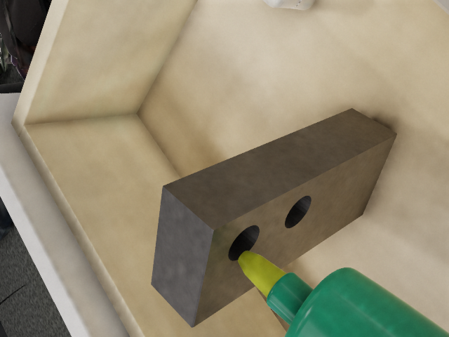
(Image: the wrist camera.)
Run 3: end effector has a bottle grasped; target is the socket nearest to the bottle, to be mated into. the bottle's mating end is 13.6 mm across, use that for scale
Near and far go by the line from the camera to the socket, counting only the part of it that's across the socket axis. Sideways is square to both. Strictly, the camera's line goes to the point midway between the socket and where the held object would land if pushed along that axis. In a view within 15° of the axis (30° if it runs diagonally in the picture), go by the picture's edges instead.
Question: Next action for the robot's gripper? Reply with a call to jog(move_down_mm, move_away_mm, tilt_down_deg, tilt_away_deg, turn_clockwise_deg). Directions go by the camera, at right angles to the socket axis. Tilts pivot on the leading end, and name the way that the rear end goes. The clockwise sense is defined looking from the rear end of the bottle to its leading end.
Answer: jog(-3.7, -0.5, 0, -3, 0)
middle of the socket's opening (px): (244, 243)
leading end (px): (242, 256)
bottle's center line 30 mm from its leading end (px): (310, 315)
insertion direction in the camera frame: [-0.68, -0.52, 0.52]
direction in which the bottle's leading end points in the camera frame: [-0.69, -0.53, 0.49]
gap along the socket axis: 2 mm
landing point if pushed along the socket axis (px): (237, 251)
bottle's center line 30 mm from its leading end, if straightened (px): (309, 314)
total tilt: 3 degrees
